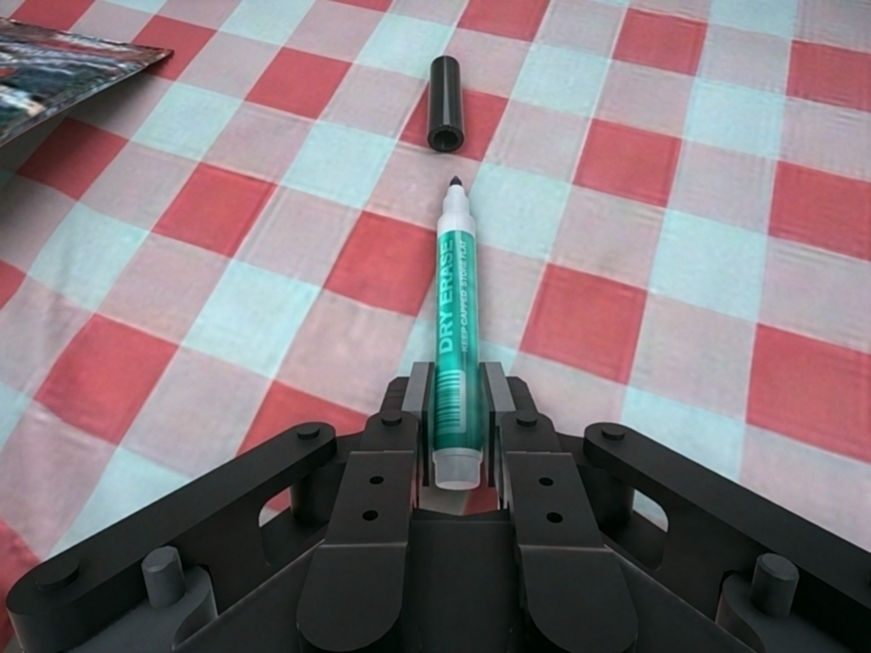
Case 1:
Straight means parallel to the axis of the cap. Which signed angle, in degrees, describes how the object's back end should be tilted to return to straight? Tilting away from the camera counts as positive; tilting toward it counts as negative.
+7°
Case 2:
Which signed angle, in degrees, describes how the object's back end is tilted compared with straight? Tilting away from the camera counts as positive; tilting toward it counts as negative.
-7°
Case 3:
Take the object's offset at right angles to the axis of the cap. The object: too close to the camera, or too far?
Too far
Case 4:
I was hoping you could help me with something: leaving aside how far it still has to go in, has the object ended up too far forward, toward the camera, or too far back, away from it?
back
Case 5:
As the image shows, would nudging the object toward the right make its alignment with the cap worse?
Yes
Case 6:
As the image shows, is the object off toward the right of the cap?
Yes
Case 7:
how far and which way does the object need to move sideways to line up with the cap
4.1 mm left
